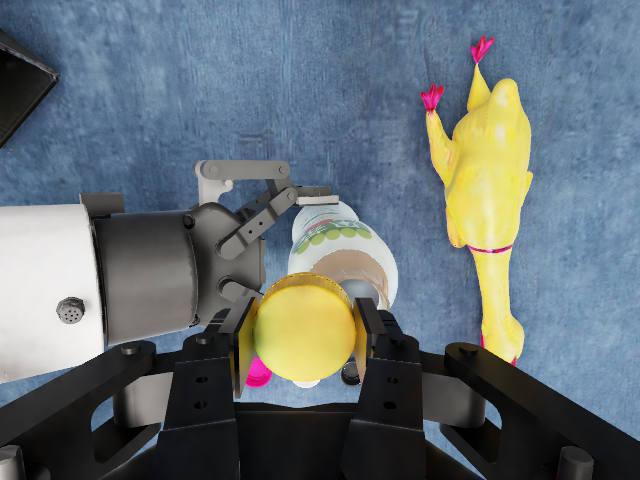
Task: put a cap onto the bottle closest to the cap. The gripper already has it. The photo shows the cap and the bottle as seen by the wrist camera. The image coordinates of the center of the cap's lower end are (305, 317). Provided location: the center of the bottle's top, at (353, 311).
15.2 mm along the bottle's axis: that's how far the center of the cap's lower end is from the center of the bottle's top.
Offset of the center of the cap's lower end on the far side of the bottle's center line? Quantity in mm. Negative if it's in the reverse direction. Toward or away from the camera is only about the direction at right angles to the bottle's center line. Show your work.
Leading end at (305, 317), bottle at (353, 311)
Gap along the axis ≈ 15.2 mm
Pushed straight on, it lands at (304, 304)
Its miss has a component of 18.2 px toward the camera
Scale that way ≈ 2.1 px/mm
Offset = 18.2 / 2.1 = 8.7 mm
=> -8.7
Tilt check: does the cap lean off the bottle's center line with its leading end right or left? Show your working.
Leading end at (305, 317)
10 mm back along its center line: (304, 327)
If it were straight, that would be at (306, 328)
The difference has a component of 1.5 px left
At about 2.61 px/mm, that's 1.5 / 2.61 = 0.6 mm
Its rear end leans asin(0.6 / 10) = 3° that way, so its leading end points right
=> right
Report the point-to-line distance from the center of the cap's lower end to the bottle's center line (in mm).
22.5 mm
